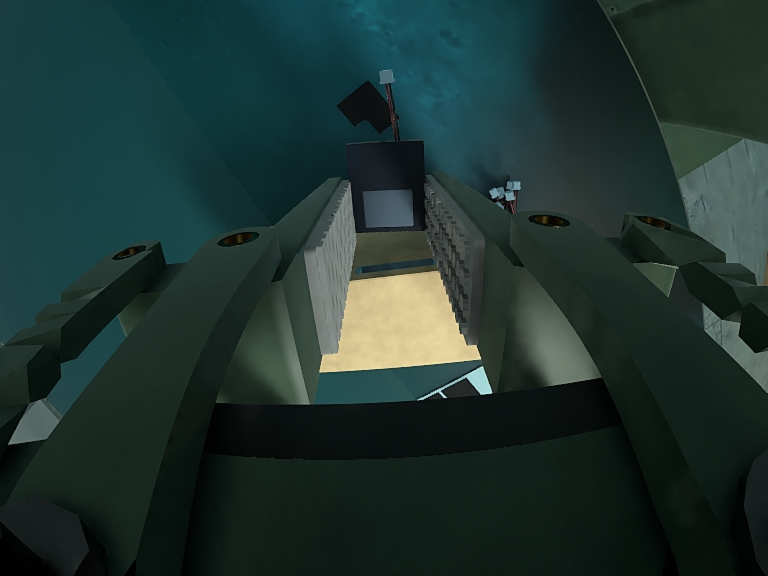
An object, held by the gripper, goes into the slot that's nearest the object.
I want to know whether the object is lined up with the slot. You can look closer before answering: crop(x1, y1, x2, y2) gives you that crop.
crop(220, 50, 550, 380)
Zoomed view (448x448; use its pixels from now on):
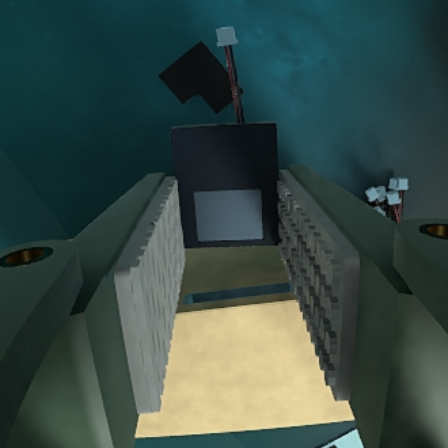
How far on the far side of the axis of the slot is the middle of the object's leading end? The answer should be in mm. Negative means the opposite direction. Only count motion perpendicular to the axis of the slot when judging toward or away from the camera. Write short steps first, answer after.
Leading end at (231, 243), slot at (239, 292)
Gap along the axis ≈ 12.5 mm
Pushed straight in, it lands at (238, 288)
Its miss has a component of 4.2 px further from the camera
Scale that way ≈ 1.48 px/mm
Offset = 4.2 / 1.48 = 2.8 mm
Final answer: 2.8
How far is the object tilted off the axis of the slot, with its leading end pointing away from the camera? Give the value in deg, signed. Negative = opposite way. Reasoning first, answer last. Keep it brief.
If it were straight, the object would be seen about 73° from end-on
It's seen about 69° from end-on
Its back end leans 73 - 69 = 4° nearer to the camera, so its leading end points further from the camera
Final answer: 4
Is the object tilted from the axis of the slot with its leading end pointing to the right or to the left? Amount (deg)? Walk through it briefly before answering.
Leading end at (231, 243)
50 mm back along its center line: (217, 42)
If it were straight, that would be at (196, 45)
The difference has a component of 21.6 px to the right
At about 4.37 px/mm, that's 21.6 / 4.37 = 4.9 mm
Its back end leans asin(4.9 / 50) = 6° that way, so its leading end points to the left
Final answer: Left, 6°
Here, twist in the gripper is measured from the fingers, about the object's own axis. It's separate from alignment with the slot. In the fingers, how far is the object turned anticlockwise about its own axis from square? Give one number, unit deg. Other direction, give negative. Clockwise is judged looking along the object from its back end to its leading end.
-5
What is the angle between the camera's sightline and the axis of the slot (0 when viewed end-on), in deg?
67°
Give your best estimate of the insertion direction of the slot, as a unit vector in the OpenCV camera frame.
[0.16, 0.88, 0.44]
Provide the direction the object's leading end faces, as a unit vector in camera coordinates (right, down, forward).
[0.06, 0.87, 0.50]
